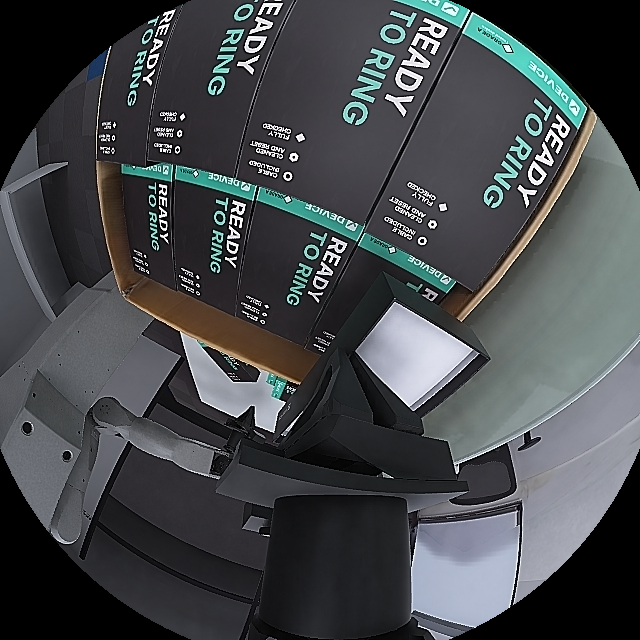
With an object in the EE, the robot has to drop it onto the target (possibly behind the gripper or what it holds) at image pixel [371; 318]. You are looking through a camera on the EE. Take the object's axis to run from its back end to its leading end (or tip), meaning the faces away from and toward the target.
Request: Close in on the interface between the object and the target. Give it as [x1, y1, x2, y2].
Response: [240, 100, 580, 440]
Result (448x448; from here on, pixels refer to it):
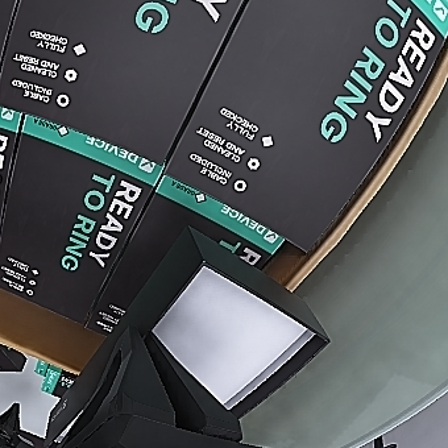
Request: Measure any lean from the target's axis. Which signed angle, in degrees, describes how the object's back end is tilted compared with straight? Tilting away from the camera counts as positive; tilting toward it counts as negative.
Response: -7°
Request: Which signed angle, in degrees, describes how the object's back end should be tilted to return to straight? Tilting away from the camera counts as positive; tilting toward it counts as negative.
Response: +7°
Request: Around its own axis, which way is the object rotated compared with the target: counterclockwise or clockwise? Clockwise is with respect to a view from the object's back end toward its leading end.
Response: Clockwise
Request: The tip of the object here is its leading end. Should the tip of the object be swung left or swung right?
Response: It should be swung right.
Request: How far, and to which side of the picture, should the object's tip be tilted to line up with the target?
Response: 11° to the right
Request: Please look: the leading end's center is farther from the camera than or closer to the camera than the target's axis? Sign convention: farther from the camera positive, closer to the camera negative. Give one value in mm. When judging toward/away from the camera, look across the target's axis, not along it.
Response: 7
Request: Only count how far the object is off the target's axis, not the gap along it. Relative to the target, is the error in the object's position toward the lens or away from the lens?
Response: Away from the lens
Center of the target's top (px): (172, 287)
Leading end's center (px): (163, 369)
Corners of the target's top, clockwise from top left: (170, 160), (293, 230), (170, 364), (83, 328)
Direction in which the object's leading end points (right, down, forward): [0.05, -0.56, 0.83]
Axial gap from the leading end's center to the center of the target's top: 80 mm
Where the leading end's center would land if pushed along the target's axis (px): (172, 293)
